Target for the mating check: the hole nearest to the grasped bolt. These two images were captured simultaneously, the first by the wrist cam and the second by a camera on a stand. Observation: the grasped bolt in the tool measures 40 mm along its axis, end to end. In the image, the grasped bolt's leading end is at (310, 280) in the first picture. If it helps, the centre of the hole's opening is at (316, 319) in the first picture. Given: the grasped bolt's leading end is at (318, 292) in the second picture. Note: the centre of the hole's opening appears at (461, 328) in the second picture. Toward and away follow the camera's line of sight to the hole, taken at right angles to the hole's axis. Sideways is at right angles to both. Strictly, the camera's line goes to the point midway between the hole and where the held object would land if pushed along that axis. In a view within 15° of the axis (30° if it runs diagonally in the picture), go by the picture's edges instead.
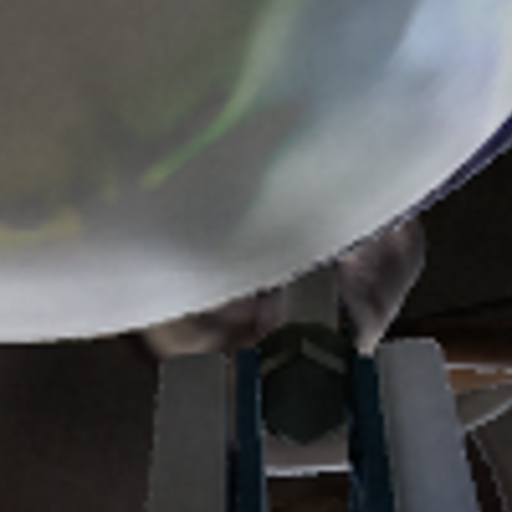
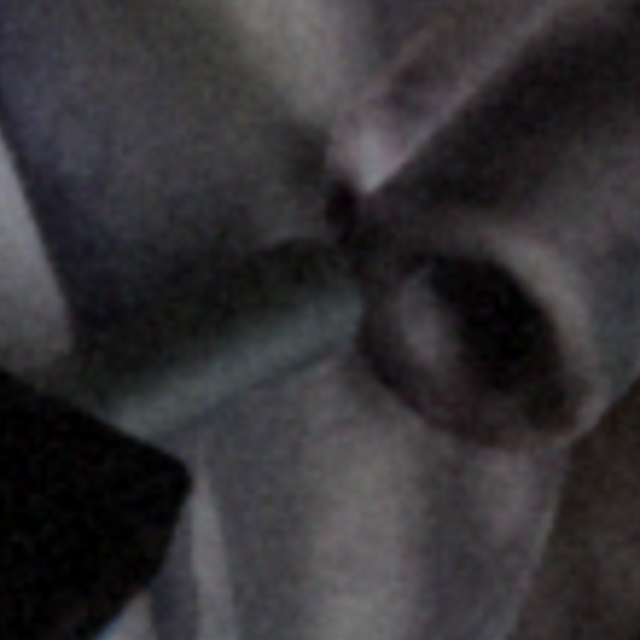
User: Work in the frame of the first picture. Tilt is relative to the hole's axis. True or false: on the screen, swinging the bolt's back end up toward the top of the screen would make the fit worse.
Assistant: True
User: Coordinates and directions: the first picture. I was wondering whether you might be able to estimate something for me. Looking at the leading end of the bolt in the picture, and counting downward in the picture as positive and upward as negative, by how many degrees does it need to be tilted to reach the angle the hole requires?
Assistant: -7.1°
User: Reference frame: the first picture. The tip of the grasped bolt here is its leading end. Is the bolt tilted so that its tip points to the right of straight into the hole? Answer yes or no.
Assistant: no
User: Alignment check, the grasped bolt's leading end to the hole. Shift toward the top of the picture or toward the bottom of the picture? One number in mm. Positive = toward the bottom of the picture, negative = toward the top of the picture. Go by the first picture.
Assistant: 6
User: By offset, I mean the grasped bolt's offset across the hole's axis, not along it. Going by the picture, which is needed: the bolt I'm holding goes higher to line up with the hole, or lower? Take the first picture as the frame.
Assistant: lower
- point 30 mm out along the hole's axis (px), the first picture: (243, 438)
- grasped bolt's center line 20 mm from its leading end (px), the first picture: (307, 335)
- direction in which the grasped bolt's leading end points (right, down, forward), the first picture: [0.05, -0.15, 0.99]
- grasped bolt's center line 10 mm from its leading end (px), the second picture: (190, 360)
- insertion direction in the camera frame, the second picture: [0.54, -0.59, 0.60]
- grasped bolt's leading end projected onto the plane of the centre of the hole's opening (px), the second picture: (354, 256)
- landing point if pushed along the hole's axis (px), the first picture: (317, 269)
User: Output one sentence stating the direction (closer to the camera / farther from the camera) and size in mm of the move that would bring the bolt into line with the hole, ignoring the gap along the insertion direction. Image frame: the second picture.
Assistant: Move it 2 mm closer to the camera.
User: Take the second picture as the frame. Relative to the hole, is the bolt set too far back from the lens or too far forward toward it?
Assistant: Too far back from the lens, 2 mm.
